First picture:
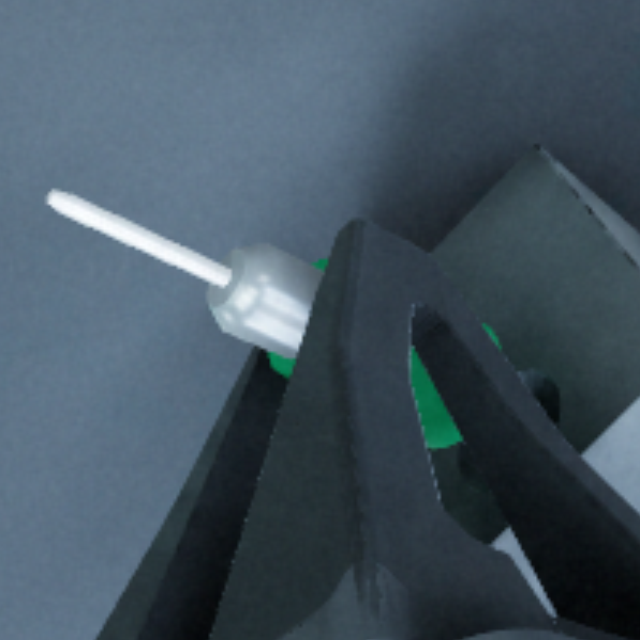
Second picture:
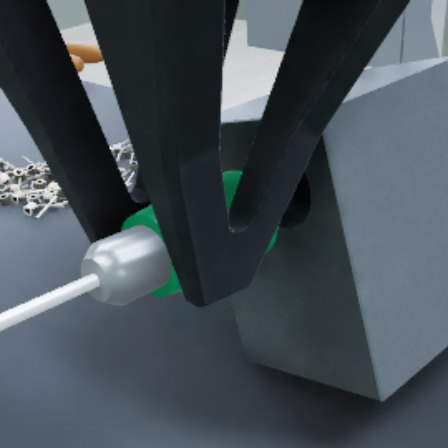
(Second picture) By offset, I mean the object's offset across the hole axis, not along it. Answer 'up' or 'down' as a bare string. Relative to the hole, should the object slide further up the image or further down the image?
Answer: up
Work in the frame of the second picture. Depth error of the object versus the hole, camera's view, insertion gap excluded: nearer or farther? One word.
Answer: farther
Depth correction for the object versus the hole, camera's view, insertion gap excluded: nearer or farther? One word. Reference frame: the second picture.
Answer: nearer
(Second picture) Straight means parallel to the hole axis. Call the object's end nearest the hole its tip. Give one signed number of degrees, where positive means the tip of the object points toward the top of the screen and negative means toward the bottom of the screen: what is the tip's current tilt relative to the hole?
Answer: -1.7
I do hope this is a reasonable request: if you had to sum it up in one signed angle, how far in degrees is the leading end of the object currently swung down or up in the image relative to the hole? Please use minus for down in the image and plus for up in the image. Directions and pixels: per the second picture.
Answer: -1.7°
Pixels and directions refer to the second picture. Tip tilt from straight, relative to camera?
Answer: 7.0° away from the camera.
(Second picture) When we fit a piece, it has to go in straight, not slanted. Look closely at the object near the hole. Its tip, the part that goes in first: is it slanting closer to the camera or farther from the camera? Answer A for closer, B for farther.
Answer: B
